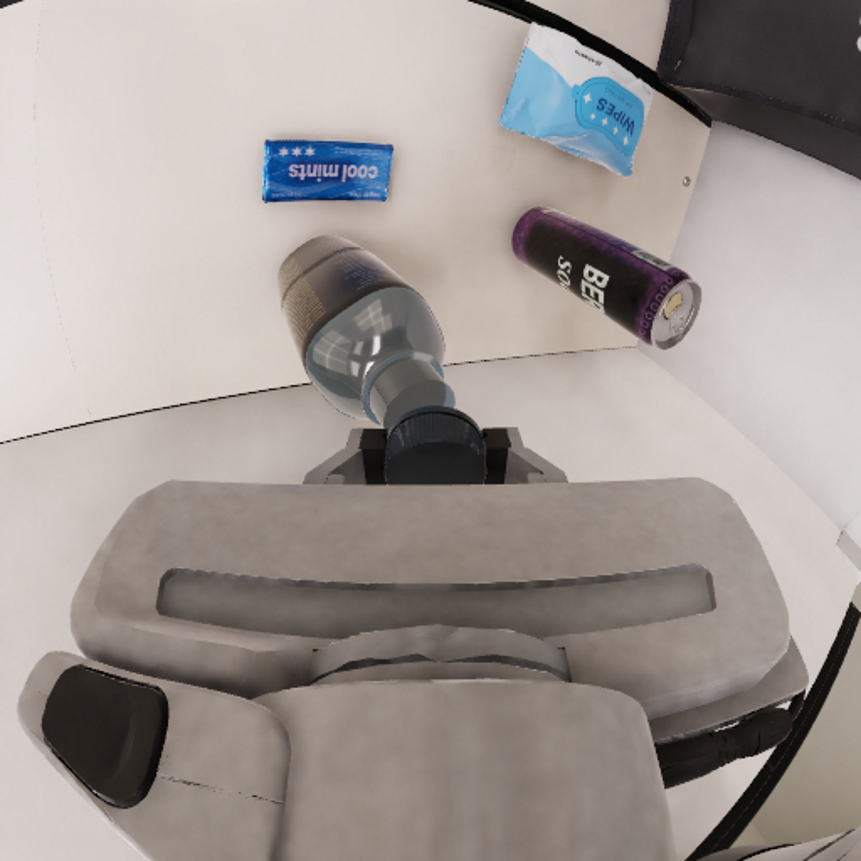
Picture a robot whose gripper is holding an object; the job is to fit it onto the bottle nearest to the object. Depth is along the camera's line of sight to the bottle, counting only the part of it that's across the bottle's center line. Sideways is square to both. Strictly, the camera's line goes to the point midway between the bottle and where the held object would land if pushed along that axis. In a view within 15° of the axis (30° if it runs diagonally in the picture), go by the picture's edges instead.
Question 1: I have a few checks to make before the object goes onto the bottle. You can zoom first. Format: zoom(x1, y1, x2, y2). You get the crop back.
zoom(360, 300, 530, 470)
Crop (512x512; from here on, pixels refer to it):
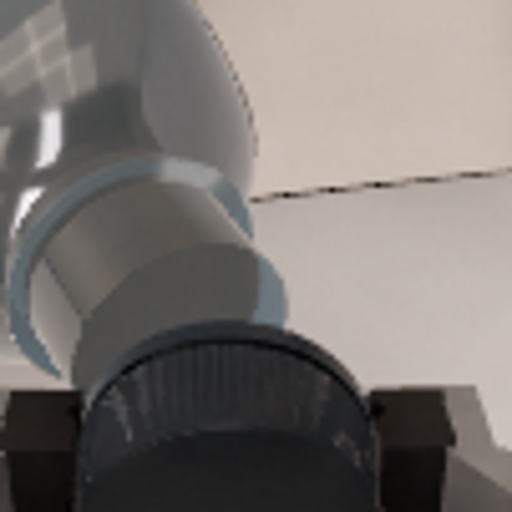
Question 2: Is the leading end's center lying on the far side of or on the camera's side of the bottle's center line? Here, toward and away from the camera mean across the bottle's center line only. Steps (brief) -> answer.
Leading end at (226, 438), bottle at (182, 344)
Gap along the axis ≈ 12.1 mm
Pushed straight on, it lands at (187, 383)
Its miss has a component of 34.4 px away from the camera
Scale that way ≈ 4.88 px/mm
Offset = 34.4 / 4.88 = 7.0 mm
So: Far side
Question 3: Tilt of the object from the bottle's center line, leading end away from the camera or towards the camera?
Away
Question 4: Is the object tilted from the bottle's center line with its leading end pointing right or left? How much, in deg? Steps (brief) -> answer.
Leading end at (226, 438)
10 mm back along its center line: (227, 490)
If it were straight, that would be at (261, 488)
The difference has a component of 29.2 px left
At about 7.79 px/mm, that's 29.2 / 7.79 = 3.7 mm
Its back end leans asin(3.7 / 10) = 22° that way, so its leading end points right
So: Right, 22°
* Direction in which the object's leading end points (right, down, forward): [0.00, -0.63, 0.77]
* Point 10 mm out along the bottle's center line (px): (215, 389)
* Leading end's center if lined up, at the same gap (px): (222, 399)
